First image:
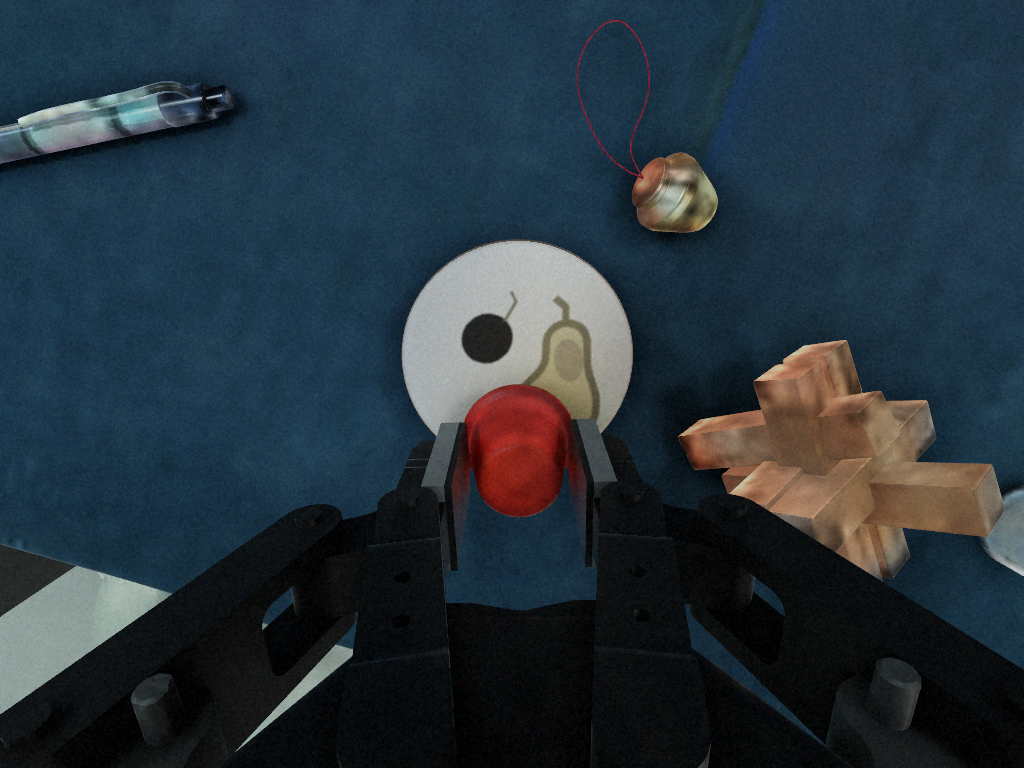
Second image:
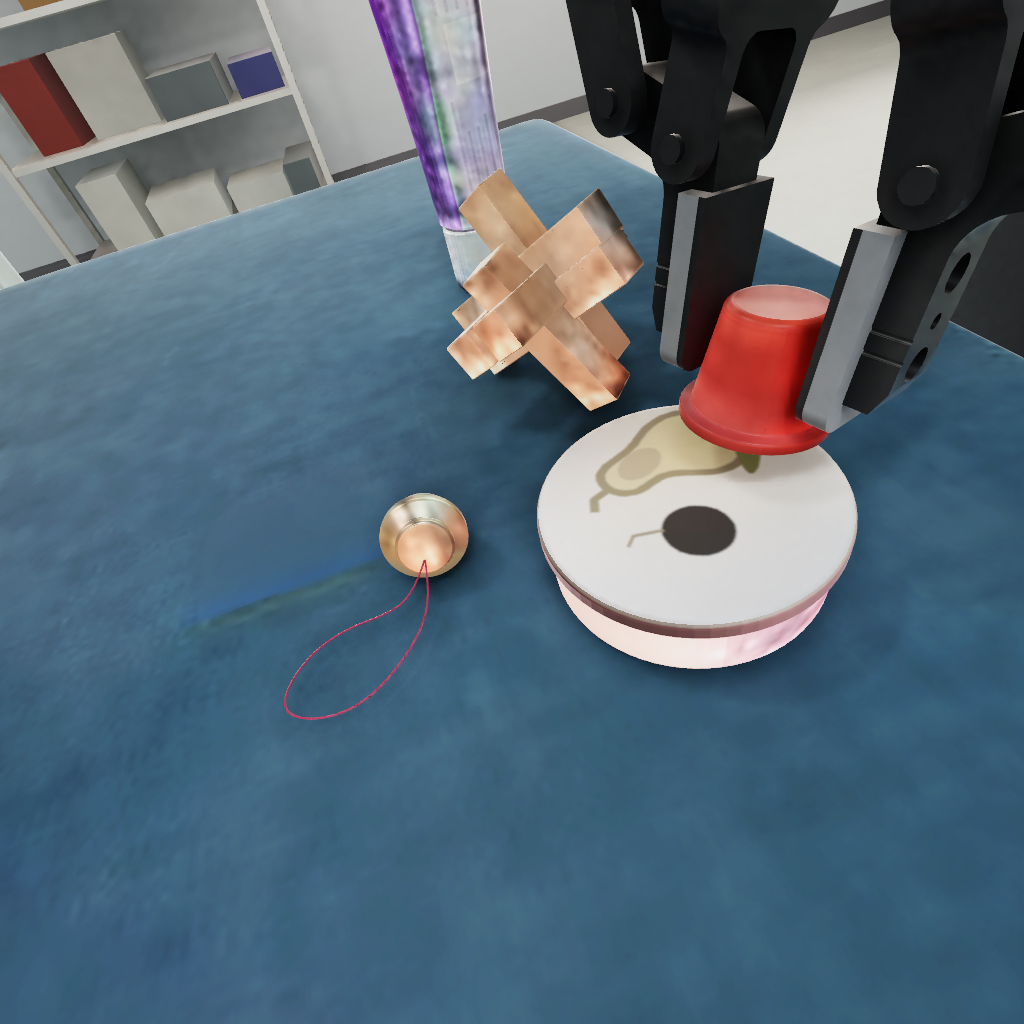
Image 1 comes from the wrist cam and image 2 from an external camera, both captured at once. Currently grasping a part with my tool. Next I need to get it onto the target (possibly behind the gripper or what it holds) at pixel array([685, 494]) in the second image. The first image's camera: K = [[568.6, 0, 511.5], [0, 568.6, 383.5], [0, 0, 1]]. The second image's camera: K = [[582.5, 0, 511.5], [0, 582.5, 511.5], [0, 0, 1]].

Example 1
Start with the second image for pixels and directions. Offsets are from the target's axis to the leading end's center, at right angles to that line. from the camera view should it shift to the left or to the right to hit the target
to the left

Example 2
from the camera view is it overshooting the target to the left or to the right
to the right

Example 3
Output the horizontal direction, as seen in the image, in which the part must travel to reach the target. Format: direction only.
left

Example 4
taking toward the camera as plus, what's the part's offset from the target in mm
-17.4 mm

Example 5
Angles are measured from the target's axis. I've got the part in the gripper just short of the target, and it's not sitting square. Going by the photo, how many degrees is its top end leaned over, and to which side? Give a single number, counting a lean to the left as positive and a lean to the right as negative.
-6.5°

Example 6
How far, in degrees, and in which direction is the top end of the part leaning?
6.5° to the right

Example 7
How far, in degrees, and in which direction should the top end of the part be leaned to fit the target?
6.5° to the left

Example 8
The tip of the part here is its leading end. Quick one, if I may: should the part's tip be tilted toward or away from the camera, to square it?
Away

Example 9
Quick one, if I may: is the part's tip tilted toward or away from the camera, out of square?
Toward
